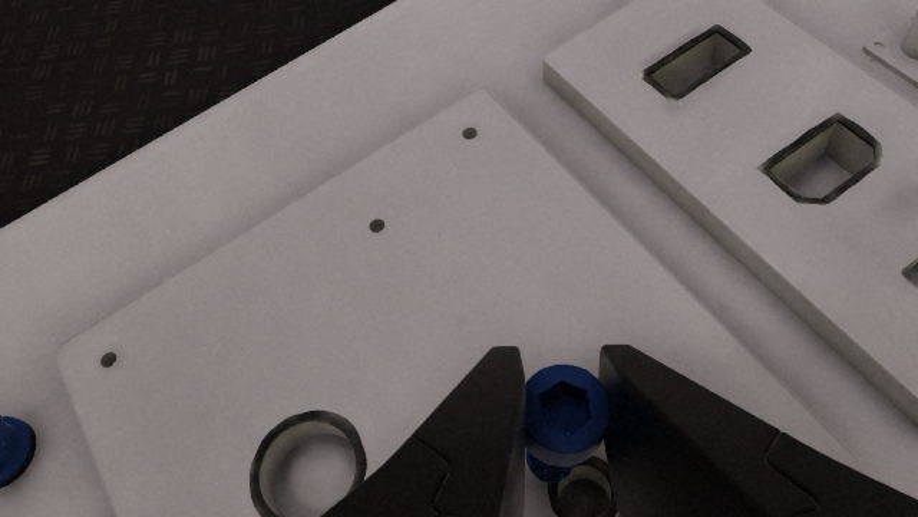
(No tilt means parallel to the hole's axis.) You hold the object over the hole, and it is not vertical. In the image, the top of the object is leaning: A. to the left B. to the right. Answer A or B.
B
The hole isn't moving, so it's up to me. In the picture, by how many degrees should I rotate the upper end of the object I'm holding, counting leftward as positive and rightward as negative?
6.5°
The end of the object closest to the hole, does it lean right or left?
It leans left.
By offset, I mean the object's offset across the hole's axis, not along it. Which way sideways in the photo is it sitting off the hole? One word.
left
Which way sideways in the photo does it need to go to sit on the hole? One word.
right
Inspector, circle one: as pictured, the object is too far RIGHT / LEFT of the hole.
Left
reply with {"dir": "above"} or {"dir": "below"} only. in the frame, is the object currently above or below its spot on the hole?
{"dir": "above"}
